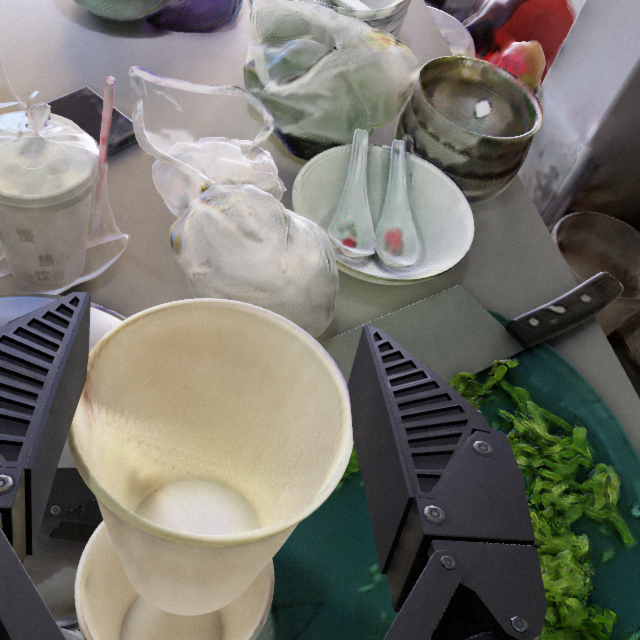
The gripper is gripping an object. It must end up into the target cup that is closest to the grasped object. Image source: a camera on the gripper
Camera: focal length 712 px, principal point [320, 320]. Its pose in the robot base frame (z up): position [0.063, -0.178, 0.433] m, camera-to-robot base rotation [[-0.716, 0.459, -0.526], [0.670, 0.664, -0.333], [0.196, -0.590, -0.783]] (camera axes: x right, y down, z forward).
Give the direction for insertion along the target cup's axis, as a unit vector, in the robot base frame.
[0.00, 0.00, -1.00]
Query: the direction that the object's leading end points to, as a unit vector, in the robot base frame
[0.04, 0.04, -1.00]
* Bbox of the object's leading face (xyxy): [122, 483, 260, 616]
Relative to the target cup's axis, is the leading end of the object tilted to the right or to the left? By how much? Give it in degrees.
0°
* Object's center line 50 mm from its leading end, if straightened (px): [201, 493]
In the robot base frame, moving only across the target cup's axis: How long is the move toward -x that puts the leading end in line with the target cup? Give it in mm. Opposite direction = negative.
-6
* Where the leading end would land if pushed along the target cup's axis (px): [189, 567]
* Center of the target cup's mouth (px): [177, 577]
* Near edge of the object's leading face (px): [183, 616]
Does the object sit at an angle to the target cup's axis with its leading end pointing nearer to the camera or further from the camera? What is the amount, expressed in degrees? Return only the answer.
Nearer, 3°
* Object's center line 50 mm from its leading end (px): [202, 486]
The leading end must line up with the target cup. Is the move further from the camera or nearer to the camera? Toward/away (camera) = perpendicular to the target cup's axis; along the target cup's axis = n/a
Nearer
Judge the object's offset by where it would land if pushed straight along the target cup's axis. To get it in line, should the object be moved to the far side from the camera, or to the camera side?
To the camera side, 4 mm.
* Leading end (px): [193, 545]
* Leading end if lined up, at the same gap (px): [180, 555]
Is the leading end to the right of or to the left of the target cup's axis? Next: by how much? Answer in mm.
Right, 4 mm
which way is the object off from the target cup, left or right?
right
